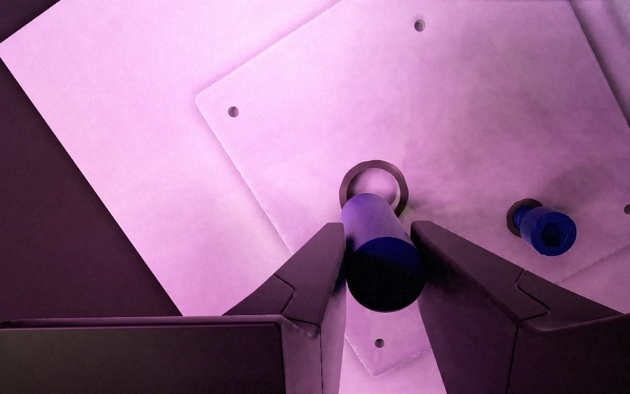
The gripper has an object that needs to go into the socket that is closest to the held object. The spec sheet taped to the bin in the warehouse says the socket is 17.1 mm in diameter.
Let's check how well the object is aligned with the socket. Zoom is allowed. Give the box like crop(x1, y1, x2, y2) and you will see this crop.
crop(260, 120, 450, 310)
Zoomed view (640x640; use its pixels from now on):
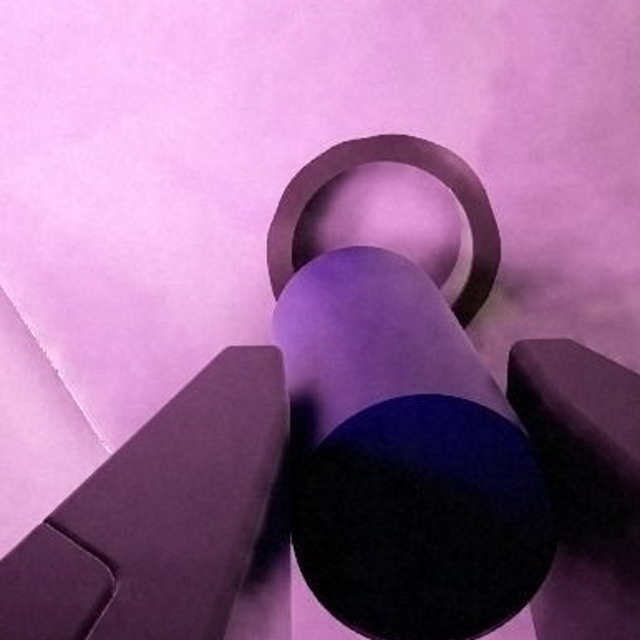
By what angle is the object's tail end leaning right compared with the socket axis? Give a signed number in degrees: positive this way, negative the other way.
0
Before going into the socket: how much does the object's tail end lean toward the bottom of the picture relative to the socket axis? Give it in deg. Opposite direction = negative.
-1
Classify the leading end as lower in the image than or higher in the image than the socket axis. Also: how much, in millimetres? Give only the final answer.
6 mm lower
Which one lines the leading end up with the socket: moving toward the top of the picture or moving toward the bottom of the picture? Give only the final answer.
up
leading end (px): [359, 332]
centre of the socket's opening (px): [382, 252]
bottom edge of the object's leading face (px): [357, 418]
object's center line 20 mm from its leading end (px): [381, 392]
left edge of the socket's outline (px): [291, 251]
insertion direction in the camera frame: [0.03, -0.20, 0.98]
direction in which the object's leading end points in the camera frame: [0.02, -0.19, 0.98]
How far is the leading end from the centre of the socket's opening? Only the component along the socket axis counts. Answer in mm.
Hard to tell from nearly end-on: about 5 to 20 mm. A side view would help.
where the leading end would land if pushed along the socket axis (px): [353, 314]
